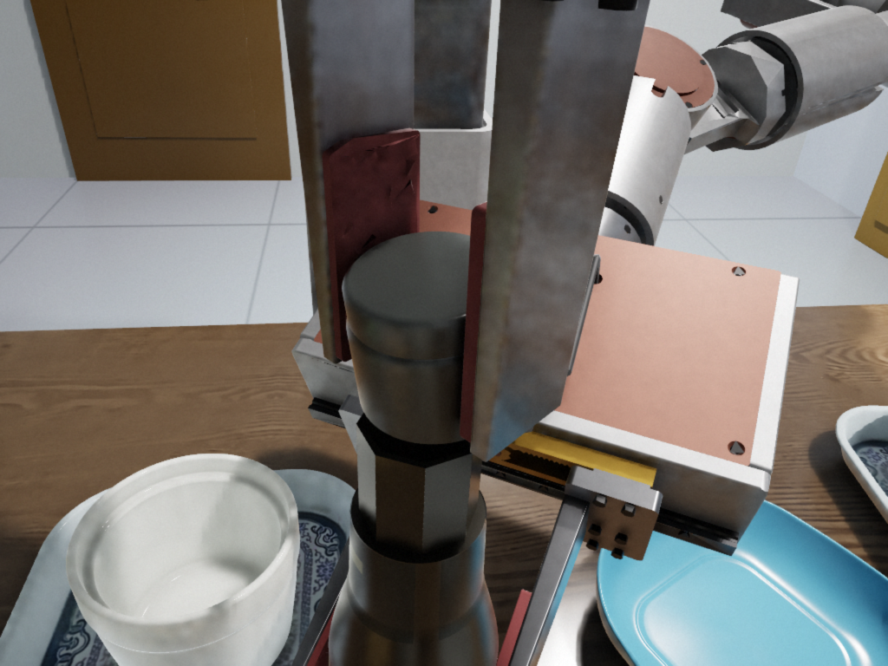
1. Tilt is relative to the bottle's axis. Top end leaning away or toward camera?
toward
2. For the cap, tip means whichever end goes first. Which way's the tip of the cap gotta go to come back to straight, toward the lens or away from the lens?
Toward
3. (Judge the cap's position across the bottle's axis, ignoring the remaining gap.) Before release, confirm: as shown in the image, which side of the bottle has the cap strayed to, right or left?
Right
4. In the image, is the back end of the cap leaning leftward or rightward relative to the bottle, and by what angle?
Leftward, 6°
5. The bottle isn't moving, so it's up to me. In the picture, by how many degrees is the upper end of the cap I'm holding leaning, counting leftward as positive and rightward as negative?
6°
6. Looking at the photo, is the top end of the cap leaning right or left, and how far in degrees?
Left, 6°
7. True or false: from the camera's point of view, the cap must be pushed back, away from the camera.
False
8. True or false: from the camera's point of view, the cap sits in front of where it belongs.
False
